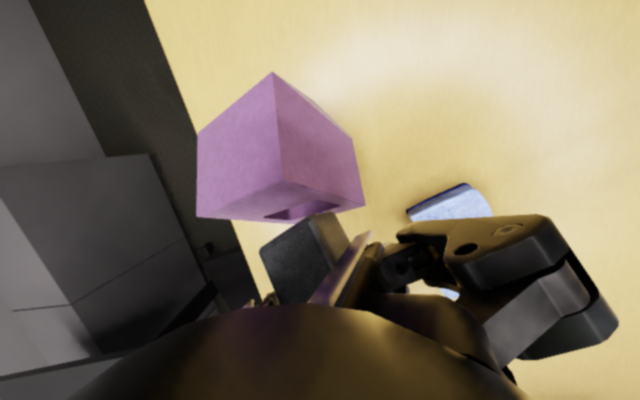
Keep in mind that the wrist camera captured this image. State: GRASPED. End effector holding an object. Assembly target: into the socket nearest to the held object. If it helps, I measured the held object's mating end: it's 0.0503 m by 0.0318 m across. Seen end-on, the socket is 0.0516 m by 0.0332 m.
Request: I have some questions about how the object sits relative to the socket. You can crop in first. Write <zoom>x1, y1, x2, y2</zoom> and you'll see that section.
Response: <zoom>160, 120, 360, 320</zoom>
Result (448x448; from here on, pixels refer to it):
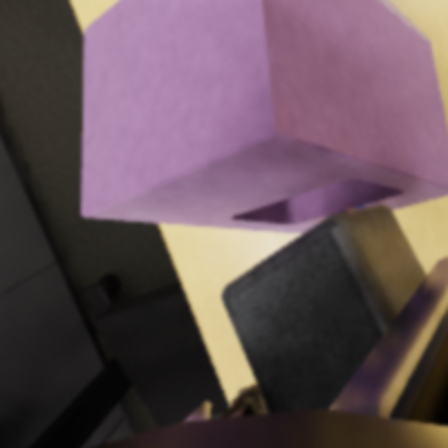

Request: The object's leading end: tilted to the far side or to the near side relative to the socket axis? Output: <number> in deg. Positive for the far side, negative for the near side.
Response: 0

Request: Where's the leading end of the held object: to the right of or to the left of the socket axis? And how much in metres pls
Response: Left, 0.006 m

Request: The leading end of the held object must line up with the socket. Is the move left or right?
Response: Right

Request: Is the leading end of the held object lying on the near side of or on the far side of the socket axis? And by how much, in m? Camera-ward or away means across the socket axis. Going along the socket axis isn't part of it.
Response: Can't tell exactly from this view: probably between 0.017 m to the near side and 0.003 m to the near side. A closer look or another angle would help.

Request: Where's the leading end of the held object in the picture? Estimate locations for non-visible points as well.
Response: (302, 243)

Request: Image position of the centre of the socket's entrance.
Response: (317, 205)

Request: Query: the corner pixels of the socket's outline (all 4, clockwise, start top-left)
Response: (225, 218), (351, 177), (409, 192), (293, 225)

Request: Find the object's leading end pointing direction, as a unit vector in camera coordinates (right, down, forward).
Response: [-0.46, -0.86, 0.21]

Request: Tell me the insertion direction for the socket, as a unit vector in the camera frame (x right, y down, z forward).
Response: [-0.14, -0.95, 0.27]

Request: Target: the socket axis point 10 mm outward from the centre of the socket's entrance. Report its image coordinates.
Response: (321, 235)

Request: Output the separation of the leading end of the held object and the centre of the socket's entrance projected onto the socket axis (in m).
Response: 0.014 m

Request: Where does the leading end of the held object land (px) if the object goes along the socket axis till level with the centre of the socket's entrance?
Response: (297, 198)
